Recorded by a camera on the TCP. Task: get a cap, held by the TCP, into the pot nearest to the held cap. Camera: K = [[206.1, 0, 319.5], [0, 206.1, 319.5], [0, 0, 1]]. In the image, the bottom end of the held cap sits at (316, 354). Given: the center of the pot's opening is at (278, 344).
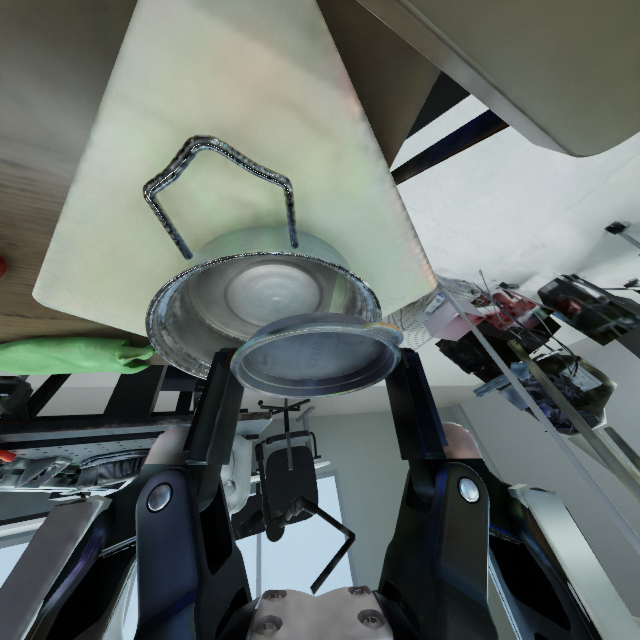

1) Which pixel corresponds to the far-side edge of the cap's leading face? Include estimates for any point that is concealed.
(315, 379)
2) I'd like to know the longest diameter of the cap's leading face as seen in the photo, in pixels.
141 px
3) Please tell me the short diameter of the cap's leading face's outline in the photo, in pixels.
67 px
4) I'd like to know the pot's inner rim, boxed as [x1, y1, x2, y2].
[153, 257, 377, 385]
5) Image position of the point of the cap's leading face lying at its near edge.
(318, 311)
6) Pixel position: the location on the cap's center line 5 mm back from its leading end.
(317, 364)
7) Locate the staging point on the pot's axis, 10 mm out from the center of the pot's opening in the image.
(279, 363)
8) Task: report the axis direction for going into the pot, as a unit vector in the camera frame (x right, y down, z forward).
[-0.16, -0.78, 0.61]
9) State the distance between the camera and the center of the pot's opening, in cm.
10.0 cm
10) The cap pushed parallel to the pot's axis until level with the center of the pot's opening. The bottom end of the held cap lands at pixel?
(312, 334)
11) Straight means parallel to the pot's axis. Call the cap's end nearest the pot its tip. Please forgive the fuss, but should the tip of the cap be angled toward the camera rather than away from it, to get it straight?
No
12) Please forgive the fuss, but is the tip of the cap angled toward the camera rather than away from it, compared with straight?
Yes
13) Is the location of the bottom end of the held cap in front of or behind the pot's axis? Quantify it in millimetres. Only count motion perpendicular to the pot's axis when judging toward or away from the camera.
in front, 5.4 mm
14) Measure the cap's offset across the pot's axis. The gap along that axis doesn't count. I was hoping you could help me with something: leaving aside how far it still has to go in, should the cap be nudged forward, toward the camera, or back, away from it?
back
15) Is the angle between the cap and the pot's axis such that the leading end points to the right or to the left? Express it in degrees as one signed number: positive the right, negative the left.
+5
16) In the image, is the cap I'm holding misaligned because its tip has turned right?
Yes
